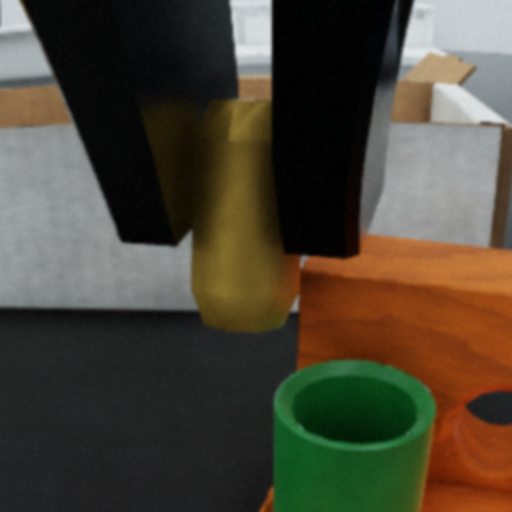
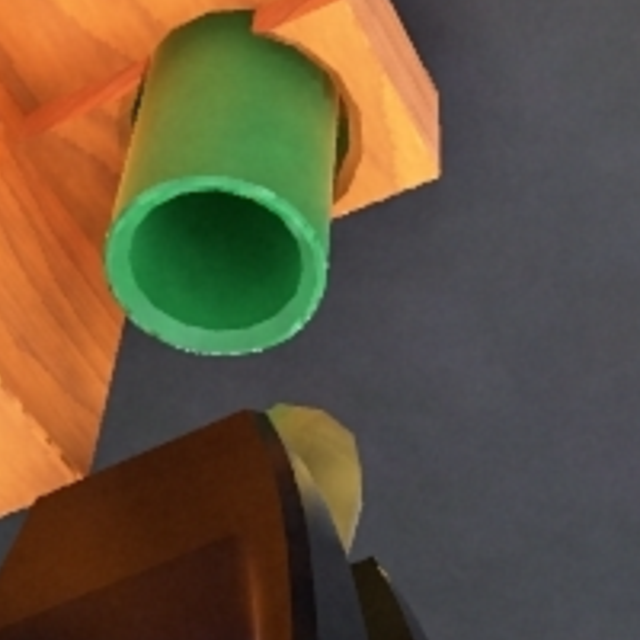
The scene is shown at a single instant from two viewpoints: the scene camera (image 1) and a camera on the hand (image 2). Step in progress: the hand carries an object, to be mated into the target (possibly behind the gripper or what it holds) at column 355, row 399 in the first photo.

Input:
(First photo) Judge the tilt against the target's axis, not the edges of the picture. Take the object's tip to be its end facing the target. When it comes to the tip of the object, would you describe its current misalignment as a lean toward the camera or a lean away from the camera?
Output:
Toward

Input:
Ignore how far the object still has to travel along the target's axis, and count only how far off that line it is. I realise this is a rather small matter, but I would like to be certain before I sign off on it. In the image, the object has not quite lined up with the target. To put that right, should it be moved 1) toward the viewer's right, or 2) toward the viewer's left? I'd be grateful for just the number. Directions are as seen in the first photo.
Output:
1

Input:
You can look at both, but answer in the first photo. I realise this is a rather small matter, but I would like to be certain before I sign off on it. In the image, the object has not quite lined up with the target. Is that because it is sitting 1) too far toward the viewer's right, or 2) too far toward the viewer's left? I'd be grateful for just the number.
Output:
2

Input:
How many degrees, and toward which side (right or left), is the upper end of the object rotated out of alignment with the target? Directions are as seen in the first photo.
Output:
2° to the right

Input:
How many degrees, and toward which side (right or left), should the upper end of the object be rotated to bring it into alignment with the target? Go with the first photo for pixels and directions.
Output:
2° to the left
